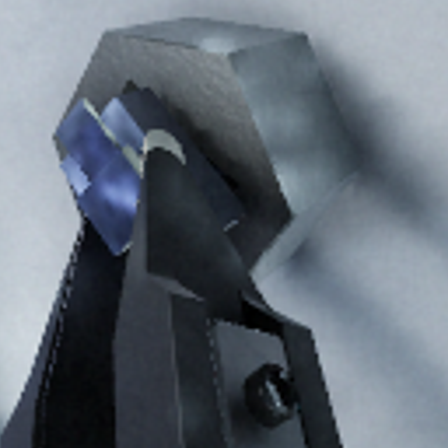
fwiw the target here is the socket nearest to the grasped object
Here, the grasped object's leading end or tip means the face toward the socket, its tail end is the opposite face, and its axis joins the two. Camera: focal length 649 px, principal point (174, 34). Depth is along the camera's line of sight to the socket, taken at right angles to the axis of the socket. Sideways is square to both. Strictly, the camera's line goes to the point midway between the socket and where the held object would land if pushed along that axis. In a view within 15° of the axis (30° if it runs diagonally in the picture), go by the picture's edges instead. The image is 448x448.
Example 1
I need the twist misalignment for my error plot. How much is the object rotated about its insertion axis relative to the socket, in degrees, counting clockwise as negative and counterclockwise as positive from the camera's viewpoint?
-9°
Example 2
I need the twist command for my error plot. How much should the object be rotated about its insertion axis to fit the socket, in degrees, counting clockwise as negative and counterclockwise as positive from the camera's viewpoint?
9°
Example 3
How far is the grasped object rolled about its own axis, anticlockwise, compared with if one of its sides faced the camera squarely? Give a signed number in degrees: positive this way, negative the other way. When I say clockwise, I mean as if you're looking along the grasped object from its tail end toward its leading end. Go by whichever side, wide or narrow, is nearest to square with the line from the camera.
15
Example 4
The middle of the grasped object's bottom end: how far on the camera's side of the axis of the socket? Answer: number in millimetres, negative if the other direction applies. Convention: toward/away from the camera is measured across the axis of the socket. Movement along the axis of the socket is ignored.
2.2
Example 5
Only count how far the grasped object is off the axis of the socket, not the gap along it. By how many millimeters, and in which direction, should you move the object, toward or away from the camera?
2.2 mm away from the camera
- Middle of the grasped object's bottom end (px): (164, 179)
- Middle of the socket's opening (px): (156, 171)
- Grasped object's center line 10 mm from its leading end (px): (127, 198)
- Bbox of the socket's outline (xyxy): [86, 78, 239, 265]
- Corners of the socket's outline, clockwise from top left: (129, 78), (239, 186), (183, 265), (86, 158)
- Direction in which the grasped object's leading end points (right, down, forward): [0.57, -0.12, 0.81]
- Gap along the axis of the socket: 1.2 mm
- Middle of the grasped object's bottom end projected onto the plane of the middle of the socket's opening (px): (169, 177)
